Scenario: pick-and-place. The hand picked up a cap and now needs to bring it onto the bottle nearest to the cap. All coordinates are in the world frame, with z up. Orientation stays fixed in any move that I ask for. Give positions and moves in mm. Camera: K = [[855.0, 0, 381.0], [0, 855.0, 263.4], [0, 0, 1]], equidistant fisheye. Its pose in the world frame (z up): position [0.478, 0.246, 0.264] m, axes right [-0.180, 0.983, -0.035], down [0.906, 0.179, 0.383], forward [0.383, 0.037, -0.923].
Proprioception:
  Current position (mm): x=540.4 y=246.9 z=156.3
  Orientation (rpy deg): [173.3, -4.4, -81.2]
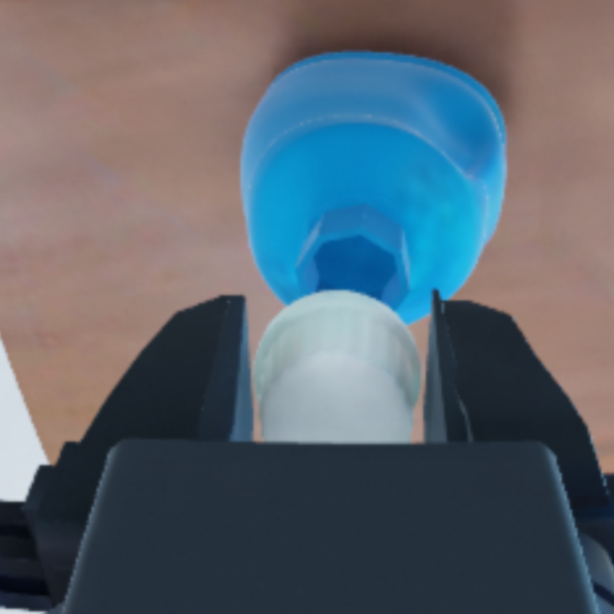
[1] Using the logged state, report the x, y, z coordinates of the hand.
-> x=540.4 y=246.9 z=156.3

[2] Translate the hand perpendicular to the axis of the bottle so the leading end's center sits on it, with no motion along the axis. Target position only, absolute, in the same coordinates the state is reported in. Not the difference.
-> x=534.1 y=246.9 z=156.3
